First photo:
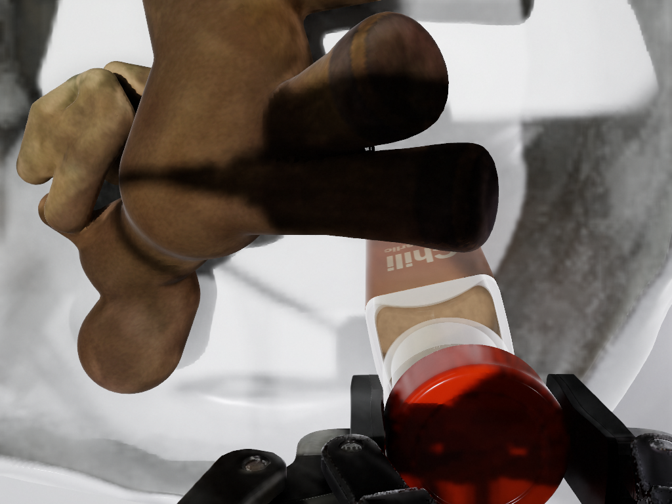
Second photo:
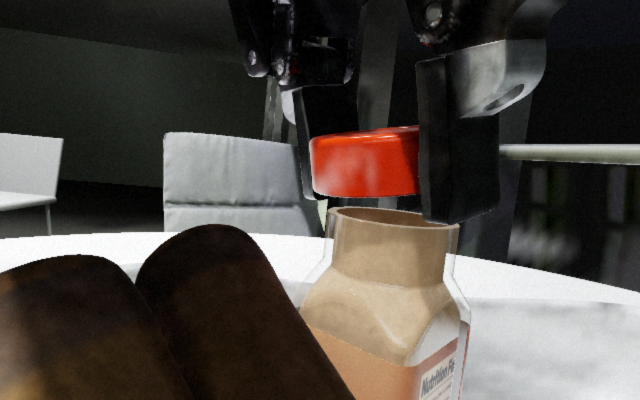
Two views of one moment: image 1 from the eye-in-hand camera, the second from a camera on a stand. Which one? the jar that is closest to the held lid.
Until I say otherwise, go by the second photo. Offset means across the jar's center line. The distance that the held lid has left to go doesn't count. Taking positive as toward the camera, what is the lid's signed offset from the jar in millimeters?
-1 mm

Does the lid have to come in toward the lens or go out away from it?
in

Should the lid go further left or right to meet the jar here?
right

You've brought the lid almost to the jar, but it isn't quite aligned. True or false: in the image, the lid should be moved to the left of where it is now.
False

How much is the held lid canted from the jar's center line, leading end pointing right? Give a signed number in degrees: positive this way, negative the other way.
+10

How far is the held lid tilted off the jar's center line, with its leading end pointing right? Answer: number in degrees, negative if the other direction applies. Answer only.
+10

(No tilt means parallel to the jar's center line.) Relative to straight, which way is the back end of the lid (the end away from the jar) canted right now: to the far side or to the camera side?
Camera side

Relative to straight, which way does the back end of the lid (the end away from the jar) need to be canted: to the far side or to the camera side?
Far side

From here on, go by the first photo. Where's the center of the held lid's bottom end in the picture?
(467, 423)

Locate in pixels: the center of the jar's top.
(453, 402)

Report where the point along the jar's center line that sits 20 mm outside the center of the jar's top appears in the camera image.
(463, 453)

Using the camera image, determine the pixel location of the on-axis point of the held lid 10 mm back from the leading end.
(475, 442)

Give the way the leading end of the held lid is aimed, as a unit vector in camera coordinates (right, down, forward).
[0.02, -0.19, 0.98]

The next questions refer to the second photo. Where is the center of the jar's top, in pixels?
(391, 215)

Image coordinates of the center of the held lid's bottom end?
(387, 182)

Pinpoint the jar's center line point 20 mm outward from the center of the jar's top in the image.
(399, 147)

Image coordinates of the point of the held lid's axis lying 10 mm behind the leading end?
(385, 148)

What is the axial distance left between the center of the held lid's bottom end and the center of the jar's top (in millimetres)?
10

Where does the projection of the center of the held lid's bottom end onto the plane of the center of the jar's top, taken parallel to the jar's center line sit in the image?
(383, 214)

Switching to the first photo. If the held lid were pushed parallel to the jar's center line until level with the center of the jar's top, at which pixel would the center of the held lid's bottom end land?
(462, 400)

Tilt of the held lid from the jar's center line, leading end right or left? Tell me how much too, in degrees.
5 deg left

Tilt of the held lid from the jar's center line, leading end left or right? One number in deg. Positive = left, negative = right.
+5
